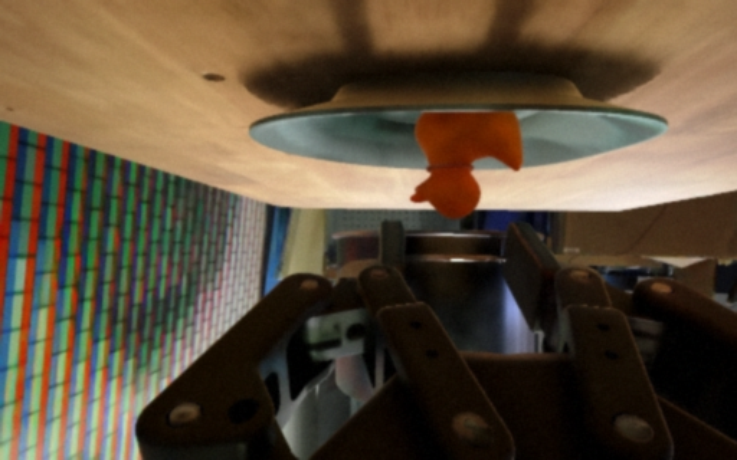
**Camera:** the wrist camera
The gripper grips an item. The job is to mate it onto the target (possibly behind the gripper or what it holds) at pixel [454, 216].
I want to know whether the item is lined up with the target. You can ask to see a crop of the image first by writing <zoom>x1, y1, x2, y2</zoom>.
<zoom>280, 160, 570, 450</zoom>
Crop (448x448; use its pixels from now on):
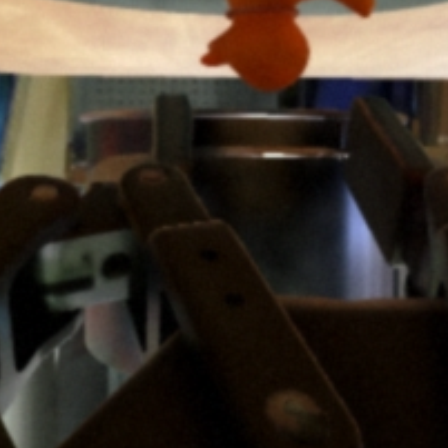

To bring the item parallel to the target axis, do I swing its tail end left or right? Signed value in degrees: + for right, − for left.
-1

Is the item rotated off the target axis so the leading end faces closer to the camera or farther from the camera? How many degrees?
Farther, 1°

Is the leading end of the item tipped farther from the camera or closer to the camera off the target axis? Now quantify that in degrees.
Farther, 1°

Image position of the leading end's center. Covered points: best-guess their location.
(238, 115)

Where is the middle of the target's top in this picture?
(269, 87)

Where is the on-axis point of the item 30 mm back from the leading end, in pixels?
(238, 215)

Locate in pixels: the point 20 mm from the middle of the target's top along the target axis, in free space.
(268, 153)

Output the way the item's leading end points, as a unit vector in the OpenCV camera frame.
[0.01, -1.00, 0.06]

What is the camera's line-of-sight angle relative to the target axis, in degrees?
86°

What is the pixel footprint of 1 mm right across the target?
3.4

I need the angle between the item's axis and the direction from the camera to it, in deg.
87°

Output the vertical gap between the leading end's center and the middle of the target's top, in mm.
8.7 mm

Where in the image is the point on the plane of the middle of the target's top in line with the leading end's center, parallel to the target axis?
(238, 87)

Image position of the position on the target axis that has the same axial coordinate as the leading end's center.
(268, 116)
